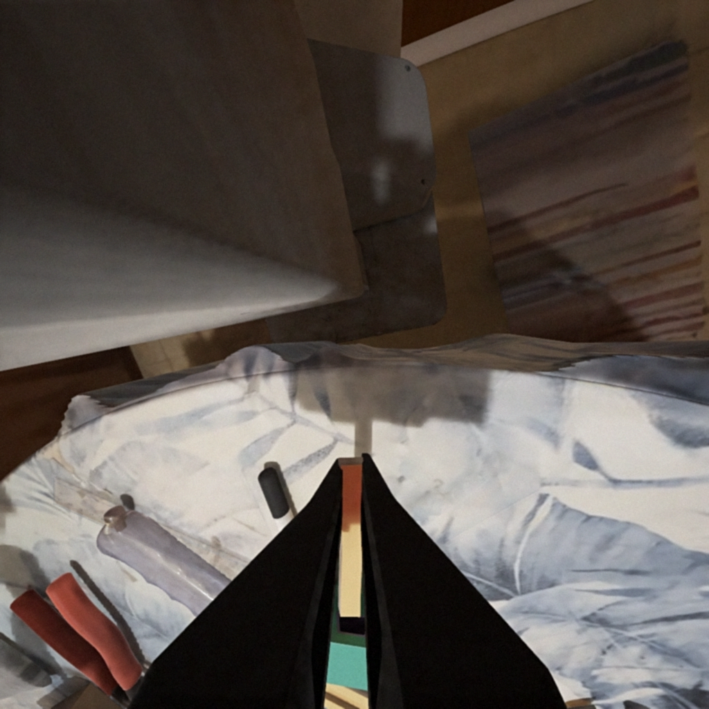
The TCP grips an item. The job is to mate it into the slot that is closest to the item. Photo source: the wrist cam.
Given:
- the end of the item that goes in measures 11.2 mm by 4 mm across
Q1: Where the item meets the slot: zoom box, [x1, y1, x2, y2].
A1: [280, 530, 420, 670]
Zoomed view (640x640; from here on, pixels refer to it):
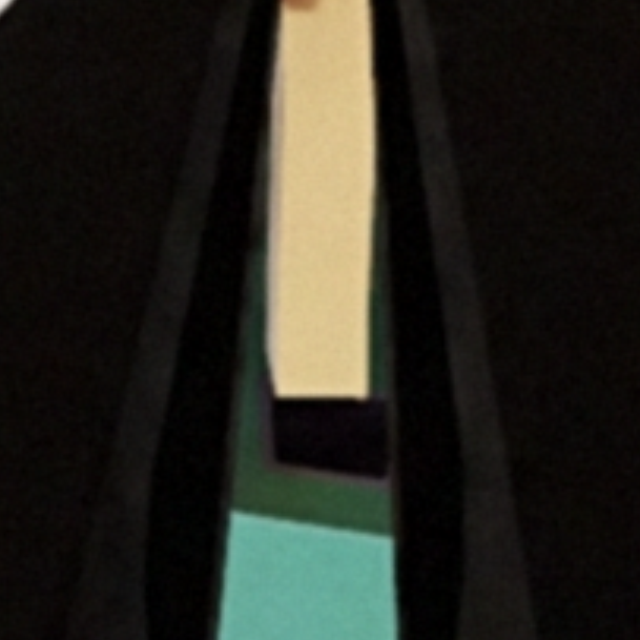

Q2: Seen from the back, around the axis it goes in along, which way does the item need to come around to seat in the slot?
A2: Clockwise

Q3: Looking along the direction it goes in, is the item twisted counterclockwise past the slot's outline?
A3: Yes.

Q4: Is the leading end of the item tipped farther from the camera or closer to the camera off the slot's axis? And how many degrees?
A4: 5 degrees farther

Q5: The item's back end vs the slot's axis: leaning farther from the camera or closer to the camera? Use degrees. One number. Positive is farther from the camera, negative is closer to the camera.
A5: -5

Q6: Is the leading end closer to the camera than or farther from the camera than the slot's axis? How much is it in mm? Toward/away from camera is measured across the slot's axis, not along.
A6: 2.3 mm farther

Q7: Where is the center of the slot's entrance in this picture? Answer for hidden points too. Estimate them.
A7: [326, 430]

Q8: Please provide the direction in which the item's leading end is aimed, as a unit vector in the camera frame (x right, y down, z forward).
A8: [-0.01, 0.94, 0.33]

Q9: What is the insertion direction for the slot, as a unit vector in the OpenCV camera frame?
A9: [0.00, 0.97, 0.24]

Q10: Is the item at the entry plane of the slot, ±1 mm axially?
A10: no

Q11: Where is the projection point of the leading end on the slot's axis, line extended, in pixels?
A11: [326, 401]

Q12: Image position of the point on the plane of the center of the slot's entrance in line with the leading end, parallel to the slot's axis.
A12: [316, 403]
